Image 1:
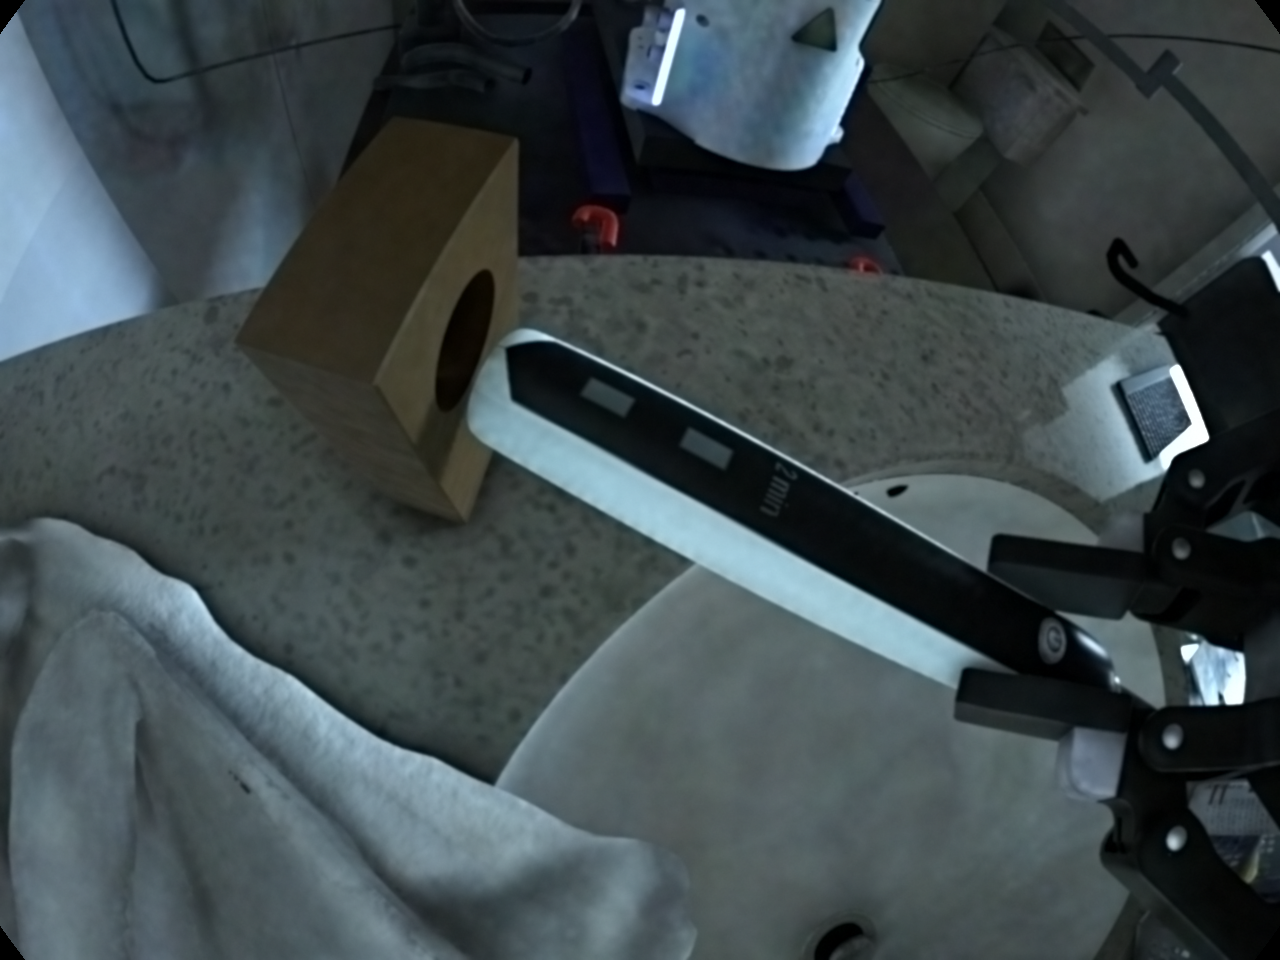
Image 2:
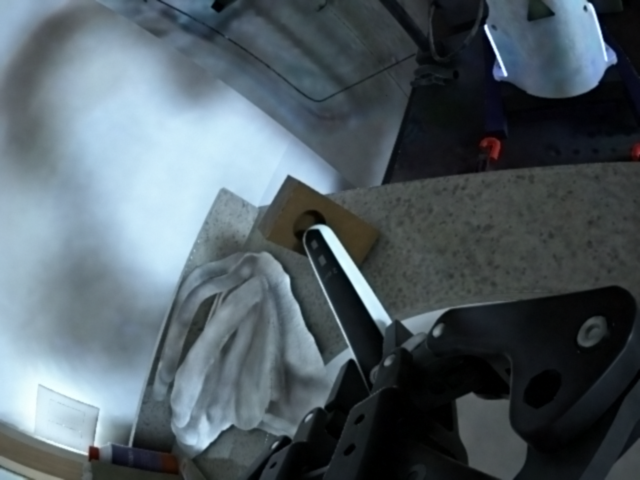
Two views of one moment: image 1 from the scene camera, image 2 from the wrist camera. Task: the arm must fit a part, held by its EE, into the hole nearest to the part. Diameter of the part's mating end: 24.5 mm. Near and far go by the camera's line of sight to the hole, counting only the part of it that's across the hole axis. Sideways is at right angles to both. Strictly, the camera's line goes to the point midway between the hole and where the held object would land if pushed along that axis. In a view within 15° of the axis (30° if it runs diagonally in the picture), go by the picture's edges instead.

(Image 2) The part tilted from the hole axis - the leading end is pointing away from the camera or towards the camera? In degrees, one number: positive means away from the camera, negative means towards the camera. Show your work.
Leading end at (317, 236)
50 mm back along its center line: (339, 277)
If it were straight, that would be at (352, 267)
The difference has a component of 1.8 px towards the camera
At about 1.15 px/mm, that's 1.8 / 1.15 = 1.6 mm
Its tail end leans asin(1.6 / 50) = 2° that way, so its leading end points away from the camera
=> +2
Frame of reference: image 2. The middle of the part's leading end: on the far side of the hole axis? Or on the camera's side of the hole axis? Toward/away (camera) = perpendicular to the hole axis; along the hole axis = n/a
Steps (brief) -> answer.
Image 2: leading end at (317, 236), hole at (309, 227)
Image 1: leading end at (498, 380), hole at (466, 341)
Let g be the gap along the axis, d the offset away from image 2's camera, and s the offset downward in image 2
s ≈ 1.9 mm
In image 2 it looks 9.4 mm out along the axis: 0.54 g + 0.84 d - 0.01 s = 9.4
In image 1 it looks 8.1 mm out along the axis: 0.96 g + 0.22 d - 0.17 s = 8.1
Solving: g = 7.3 mm, d = 6.5 mm
=> Far side
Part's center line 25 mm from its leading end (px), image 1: (613, 438)
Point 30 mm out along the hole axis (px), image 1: (620, 388)
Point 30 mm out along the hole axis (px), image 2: (327, 242)
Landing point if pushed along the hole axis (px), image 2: (313, 233)
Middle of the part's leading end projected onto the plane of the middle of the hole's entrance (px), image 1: (463, 370)
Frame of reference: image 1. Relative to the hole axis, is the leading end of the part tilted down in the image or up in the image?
Up
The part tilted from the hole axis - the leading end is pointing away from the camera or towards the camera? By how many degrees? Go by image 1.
9 degrees away
